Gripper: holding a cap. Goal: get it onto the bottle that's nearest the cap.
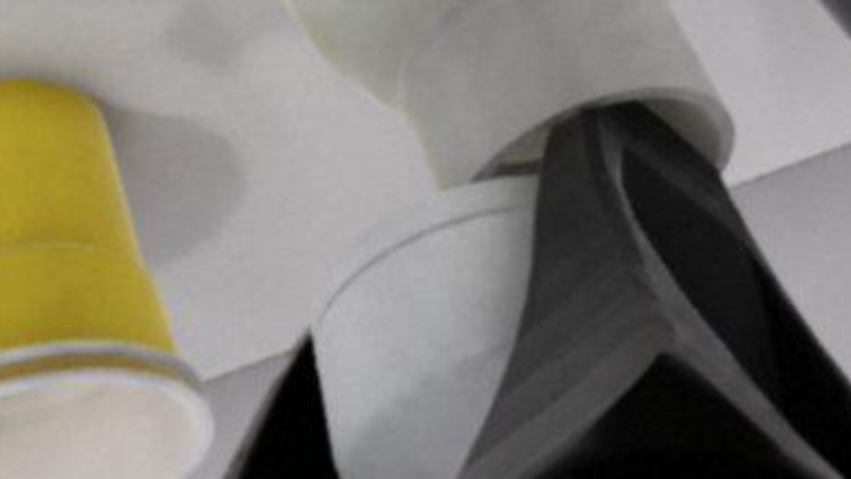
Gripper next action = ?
Swing the cap's rear end 4 degrees right and 5 degrees away from the camera, pivoting on its leading end. Move the cap 15.6 mm right and 5.8 mm toward the camera. Then push it straight on.
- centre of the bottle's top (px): (596, 187)
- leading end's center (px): (485, 288)
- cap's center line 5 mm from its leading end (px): (495, 327)
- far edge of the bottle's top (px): (617, 254)
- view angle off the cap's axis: 58 degrees
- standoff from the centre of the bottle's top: 2.9 mm
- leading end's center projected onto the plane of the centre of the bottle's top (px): (476, 266)
